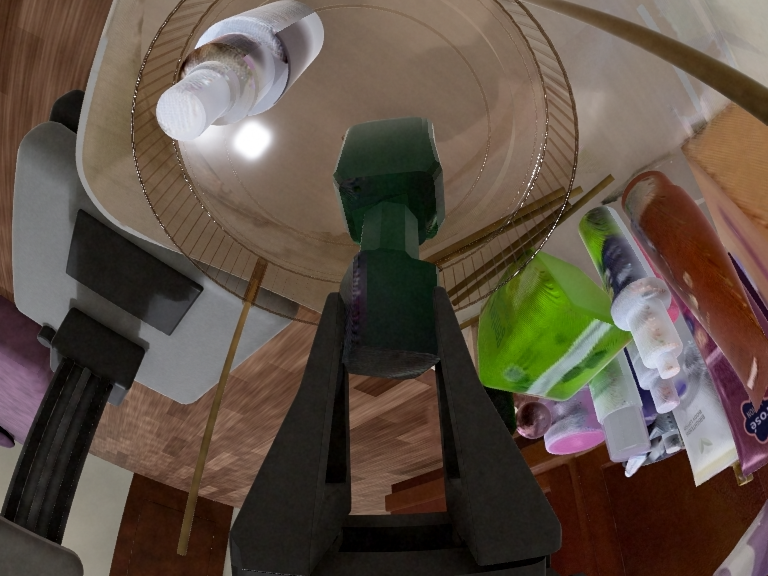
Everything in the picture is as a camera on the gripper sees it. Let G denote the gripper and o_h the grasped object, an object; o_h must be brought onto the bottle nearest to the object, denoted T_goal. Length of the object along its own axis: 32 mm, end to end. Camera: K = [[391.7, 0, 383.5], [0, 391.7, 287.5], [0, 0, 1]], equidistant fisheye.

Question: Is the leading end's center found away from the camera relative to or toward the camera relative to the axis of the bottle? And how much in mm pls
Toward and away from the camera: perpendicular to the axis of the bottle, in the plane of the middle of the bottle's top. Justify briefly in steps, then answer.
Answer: Leading end at (388, 278), bottle at (387, 271)
Gap along the axis ≈ 6.5 mm
Pushed straight on, it lands at (388, 266)
Its miss has a component of 5.7 px toward the camera
Scale that way ≈ 1.98 px/mm
Offset = 5.7 / 1.98 = 2.9 mm
=> 2.9 mm toward
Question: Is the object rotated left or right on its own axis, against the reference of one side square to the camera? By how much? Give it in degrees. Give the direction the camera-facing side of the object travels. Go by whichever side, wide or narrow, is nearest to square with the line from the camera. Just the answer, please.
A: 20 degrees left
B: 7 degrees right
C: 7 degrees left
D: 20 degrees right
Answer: D
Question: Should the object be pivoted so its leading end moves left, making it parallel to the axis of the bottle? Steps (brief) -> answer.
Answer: Leading end at (388, 278)
30 mm back along its center line: (387, 358)
If it were straight, that would be at (385, 348)
The difference has a component of 3.1 px right
At about 3.24 px/mm, that's 3.1 / 3.24 = 1.0 mm
Its back end leans asin(1.0 / 30) = 2° that way, so its leading end points left
=> no
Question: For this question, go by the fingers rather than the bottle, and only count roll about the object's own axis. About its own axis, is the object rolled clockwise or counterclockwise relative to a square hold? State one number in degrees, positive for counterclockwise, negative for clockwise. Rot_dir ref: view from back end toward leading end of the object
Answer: -23
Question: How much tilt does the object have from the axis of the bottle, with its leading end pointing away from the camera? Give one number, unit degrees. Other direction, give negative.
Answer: -12
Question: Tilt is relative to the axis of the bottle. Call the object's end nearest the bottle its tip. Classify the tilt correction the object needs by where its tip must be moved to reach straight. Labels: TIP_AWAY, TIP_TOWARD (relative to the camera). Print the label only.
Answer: TIP_AWAY
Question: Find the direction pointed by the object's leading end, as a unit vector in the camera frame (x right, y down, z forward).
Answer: [0.01, -0.85, 0.52]
